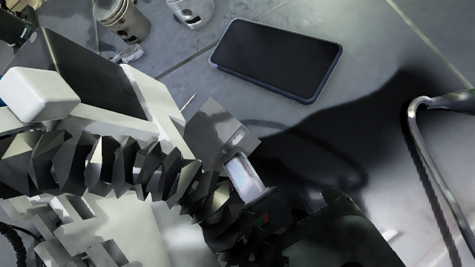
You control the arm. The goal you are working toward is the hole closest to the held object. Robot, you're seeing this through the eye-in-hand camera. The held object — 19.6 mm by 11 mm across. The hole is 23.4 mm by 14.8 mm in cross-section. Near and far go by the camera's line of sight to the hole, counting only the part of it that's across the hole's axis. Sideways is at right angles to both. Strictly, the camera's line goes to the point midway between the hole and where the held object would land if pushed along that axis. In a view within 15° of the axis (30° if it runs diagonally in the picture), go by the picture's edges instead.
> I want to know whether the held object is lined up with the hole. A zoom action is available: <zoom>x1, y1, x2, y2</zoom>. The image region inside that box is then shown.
<zoom>190, 110, 290, 210</zoom>
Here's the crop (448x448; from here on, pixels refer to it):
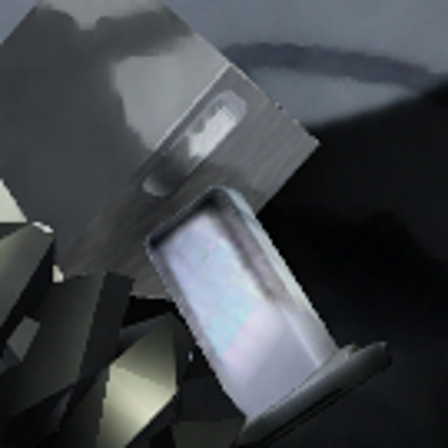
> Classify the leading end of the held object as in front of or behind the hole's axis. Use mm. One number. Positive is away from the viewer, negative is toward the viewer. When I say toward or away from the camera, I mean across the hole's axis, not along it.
-3.3
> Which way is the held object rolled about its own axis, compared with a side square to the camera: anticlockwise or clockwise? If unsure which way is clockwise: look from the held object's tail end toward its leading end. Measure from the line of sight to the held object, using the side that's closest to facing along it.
Anticlockwise
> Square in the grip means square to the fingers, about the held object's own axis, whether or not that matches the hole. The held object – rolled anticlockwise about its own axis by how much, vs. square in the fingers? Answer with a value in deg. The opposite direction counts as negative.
0
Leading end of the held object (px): x=187, y=211
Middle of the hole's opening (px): x=192, y=149
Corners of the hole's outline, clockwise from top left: x=219, y=95, x=243, y=113, x=167, y=199, x=137, y=188
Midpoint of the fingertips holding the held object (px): x=312, y=414
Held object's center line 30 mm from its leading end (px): x=272, y=353
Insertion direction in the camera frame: [-0.67, -0.62, 0.41]
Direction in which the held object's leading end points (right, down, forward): [-0.50, -0.78, 0.38]
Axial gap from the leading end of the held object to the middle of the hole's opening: 9.6 mm
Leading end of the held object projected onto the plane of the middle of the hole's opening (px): x=154, y=178
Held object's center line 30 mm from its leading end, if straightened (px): x=302, y=327
